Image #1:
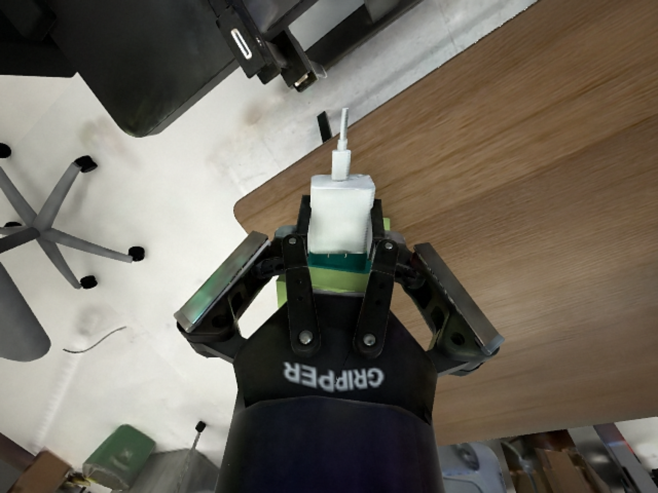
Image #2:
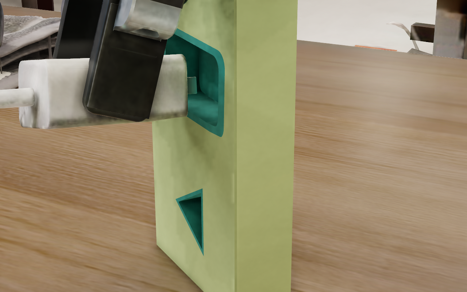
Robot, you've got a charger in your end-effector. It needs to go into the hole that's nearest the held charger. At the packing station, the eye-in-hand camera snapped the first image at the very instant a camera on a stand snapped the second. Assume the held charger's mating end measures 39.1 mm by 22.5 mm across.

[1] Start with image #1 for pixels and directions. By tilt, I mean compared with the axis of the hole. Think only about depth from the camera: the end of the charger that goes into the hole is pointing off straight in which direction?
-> Away from the camera

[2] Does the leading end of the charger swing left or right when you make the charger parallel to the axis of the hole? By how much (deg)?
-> right, 1°

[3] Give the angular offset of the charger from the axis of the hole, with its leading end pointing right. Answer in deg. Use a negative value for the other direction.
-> -1

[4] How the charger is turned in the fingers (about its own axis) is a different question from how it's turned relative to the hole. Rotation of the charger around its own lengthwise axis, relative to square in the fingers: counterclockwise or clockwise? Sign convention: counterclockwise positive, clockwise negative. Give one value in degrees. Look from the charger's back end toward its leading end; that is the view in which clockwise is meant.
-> 8

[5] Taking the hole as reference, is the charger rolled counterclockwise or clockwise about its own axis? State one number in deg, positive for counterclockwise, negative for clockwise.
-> 16

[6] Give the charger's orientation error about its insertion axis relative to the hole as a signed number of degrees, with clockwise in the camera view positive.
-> -16°

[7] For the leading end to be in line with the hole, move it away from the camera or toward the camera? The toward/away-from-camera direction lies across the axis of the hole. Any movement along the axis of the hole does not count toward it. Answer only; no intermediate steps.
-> toward

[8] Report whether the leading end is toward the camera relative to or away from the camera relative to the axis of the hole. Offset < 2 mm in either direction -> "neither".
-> away
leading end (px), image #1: (336,255)
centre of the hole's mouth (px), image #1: (336,258)
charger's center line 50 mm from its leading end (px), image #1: (341,190)
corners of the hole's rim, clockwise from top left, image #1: (311,246), (367,252), (364,271), (302,264)
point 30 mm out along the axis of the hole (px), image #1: (338,219)
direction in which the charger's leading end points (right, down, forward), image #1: [-0.04, 0.83, 0.56]
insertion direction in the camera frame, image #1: [-0.02, 0.88, 0.48]
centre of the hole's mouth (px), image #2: (190,78)
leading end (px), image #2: (189,85)
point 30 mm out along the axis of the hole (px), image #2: (111,90)
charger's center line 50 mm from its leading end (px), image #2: (51,92)
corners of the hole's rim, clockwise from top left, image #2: (164,29), (218,55), (218,130), (166,96)
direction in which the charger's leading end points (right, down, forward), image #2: [0.89, -0.08, 0.44]
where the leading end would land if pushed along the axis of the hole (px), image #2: (191,85)
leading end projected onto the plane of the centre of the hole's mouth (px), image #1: (336,256)
